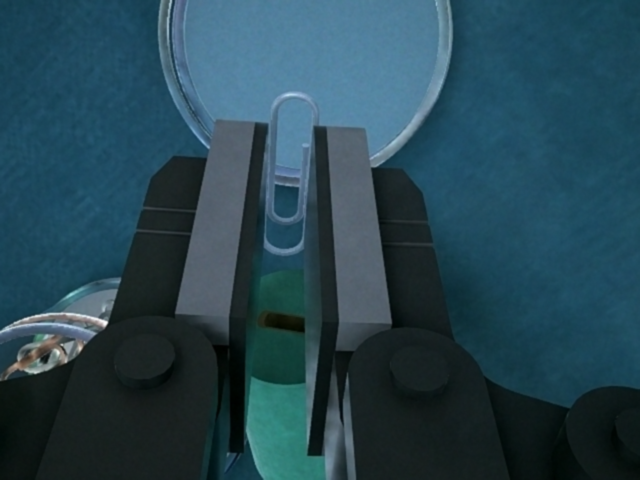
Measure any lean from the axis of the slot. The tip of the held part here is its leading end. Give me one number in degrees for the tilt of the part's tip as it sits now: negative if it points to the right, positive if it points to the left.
+9°
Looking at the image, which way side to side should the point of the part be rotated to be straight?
Right
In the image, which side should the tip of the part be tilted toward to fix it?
Right
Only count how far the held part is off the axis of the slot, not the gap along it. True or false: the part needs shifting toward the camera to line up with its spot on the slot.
True
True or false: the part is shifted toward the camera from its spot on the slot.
False
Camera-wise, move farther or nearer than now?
Nearer
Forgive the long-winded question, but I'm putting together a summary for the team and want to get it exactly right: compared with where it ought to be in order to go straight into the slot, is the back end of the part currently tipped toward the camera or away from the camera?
Away
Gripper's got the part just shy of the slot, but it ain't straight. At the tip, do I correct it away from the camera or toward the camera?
Away
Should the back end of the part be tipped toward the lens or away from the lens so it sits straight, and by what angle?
Toward the lens, 5°
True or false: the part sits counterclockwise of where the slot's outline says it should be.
True.
